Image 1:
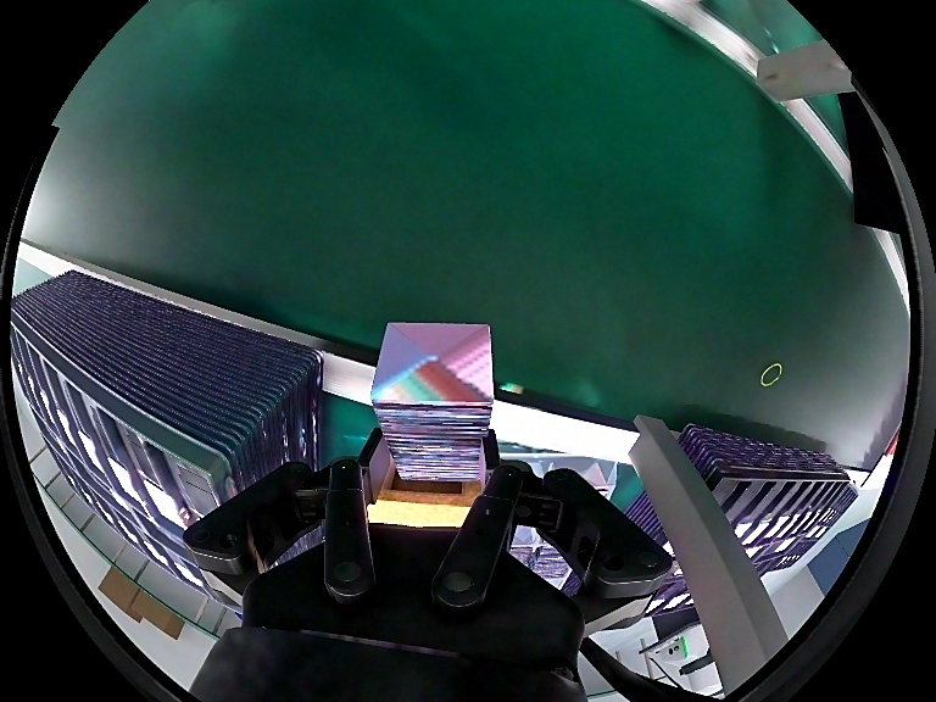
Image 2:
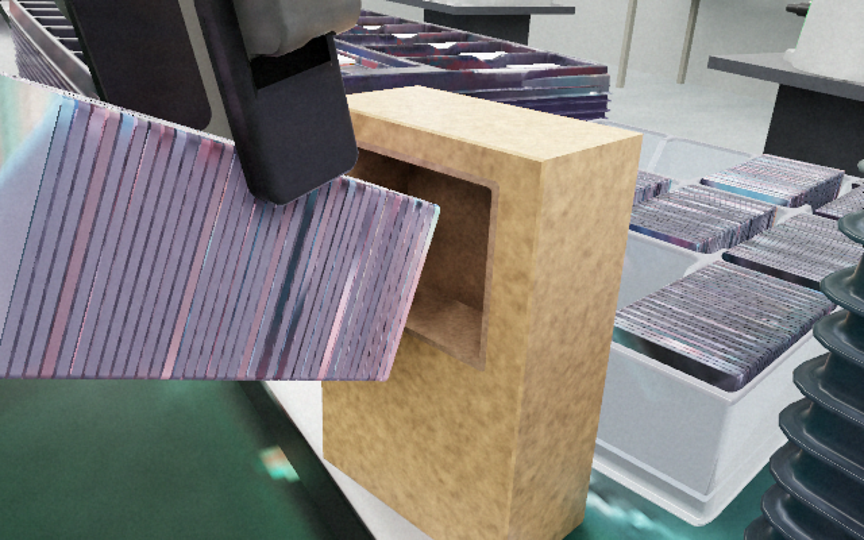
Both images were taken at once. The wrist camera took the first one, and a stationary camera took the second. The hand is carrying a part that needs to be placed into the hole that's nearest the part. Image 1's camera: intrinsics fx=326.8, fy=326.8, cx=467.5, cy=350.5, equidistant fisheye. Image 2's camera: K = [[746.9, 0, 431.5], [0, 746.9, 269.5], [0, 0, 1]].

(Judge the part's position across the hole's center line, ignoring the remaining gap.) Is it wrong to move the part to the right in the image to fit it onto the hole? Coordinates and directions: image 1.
Yes
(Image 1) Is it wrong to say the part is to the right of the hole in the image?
No
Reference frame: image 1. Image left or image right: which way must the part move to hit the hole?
Image left
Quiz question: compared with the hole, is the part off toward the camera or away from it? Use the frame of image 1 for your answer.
Away from it
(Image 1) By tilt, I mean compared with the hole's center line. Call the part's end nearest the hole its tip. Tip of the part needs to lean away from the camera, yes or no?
No
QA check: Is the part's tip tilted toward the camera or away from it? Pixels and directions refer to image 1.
The tip is tilted 23° away from the camera.
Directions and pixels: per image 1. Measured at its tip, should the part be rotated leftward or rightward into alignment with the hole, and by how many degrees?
Leftward, 2°
